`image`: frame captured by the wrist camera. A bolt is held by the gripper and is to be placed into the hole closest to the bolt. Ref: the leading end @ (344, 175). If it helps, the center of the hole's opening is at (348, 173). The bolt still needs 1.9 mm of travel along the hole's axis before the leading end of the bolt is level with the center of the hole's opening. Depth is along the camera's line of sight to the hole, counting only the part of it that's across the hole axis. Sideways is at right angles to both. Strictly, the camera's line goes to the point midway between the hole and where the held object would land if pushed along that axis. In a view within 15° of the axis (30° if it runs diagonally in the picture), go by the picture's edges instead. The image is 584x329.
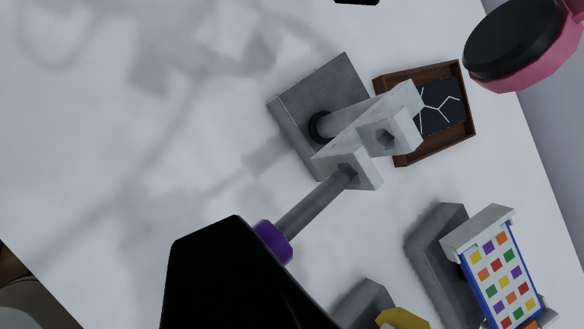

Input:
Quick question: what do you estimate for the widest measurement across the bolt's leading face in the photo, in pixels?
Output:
17
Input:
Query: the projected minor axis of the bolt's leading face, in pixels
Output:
10
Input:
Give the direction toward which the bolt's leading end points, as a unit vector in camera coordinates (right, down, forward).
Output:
[0.70, -0.53, 0.48]
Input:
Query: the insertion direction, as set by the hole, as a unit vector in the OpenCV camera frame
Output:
[0.71, -0.59, 0.39]
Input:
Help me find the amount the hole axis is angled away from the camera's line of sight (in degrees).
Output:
59
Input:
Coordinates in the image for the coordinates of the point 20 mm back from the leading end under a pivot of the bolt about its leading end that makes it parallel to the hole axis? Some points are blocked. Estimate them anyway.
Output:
(311, 207)
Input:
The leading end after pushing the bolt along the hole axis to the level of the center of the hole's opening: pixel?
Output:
(347, 172)
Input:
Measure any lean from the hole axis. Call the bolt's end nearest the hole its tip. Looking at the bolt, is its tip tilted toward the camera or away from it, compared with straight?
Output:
away
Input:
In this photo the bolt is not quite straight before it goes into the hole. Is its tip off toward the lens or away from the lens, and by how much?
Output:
Away from the lens, 6°
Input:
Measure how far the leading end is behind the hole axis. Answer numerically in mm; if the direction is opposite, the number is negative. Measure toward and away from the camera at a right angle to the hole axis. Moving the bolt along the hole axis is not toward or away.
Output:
0.1
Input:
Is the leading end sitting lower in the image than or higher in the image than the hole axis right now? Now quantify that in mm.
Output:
0.3 mm higher
